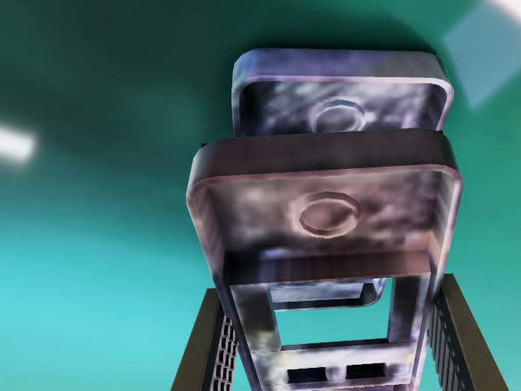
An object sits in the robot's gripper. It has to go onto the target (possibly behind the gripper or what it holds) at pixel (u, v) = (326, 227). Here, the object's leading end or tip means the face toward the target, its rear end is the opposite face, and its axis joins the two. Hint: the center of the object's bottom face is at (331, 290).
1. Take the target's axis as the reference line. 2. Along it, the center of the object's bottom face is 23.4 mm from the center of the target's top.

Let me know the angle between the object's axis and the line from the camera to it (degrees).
60.2°
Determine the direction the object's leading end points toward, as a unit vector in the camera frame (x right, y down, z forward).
[-0.07, -0.68, 0.73]
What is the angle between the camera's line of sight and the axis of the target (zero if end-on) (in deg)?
58.0°
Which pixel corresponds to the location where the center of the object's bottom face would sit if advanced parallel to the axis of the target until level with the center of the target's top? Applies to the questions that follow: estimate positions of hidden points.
(325, 222)
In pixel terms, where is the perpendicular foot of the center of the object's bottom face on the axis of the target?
(332, 294)
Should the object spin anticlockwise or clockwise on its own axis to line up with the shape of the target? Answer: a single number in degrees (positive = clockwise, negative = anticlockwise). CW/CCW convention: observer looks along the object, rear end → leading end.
+6.9
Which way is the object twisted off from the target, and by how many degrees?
Counterclockwise, 6.9°
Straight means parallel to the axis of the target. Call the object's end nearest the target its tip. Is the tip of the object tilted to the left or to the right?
The tip is tilted to the right.
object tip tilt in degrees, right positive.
2.2
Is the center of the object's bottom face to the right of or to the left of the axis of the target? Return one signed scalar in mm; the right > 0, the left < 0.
-0.2
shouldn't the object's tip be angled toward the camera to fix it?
yes
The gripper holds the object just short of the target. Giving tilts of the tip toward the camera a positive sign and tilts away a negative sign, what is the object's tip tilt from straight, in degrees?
-4.5°
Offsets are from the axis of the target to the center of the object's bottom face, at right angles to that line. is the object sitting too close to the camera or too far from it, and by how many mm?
too close to the camera, 2.7 mm
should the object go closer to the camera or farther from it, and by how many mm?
farther from the camera, 2.7 mm
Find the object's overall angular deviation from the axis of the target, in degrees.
5.0°
